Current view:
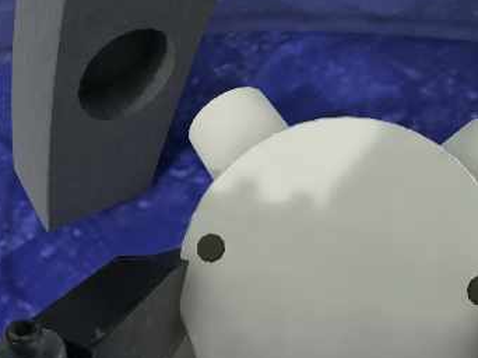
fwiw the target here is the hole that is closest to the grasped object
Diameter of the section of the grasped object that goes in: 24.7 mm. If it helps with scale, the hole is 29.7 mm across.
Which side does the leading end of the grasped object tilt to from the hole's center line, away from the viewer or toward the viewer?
Away
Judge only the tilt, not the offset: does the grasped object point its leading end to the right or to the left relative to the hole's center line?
Right
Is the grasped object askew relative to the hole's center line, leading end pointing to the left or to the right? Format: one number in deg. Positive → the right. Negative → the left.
9
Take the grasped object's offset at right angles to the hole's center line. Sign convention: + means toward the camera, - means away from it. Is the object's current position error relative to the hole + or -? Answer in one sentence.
The error is -.
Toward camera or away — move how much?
19.7 mm toward the camera.
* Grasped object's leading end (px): [226, 117]
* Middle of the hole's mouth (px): [129, 77]
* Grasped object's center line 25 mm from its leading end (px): [274, 186]
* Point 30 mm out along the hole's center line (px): [195, 154]
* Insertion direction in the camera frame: [-0.66, -0.67, 0.35]
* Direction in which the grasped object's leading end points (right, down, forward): [-0.53, -0.74, 0.42]
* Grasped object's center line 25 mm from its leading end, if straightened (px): [286, 179]
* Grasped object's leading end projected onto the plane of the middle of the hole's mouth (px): [188, 78]
